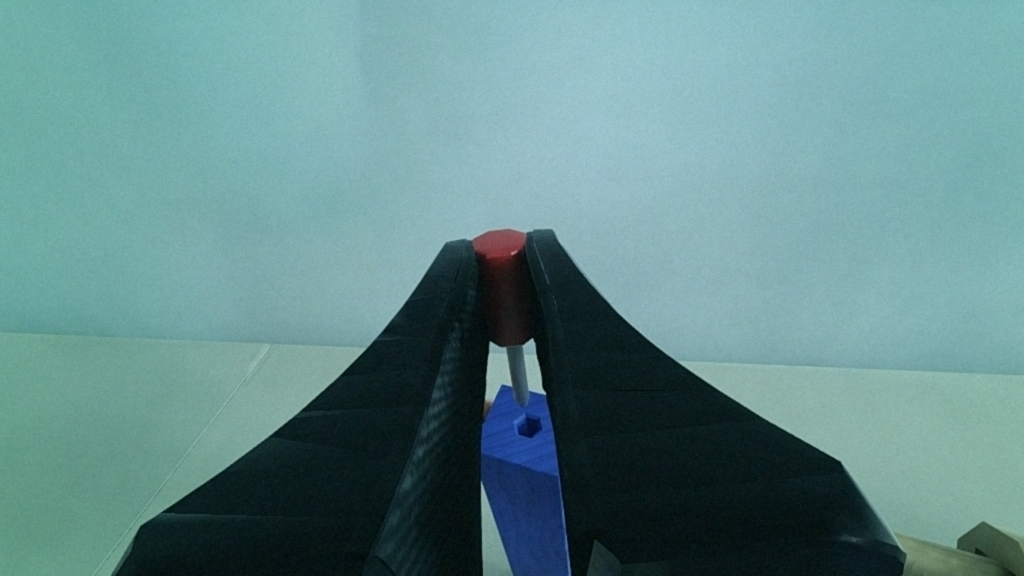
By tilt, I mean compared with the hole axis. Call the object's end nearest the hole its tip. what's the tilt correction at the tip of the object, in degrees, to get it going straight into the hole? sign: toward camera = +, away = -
-9°

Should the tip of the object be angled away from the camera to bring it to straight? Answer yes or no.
yes

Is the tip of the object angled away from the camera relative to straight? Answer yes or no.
no

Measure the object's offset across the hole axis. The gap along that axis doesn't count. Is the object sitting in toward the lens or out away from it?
out

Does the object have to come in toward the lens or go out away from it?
in
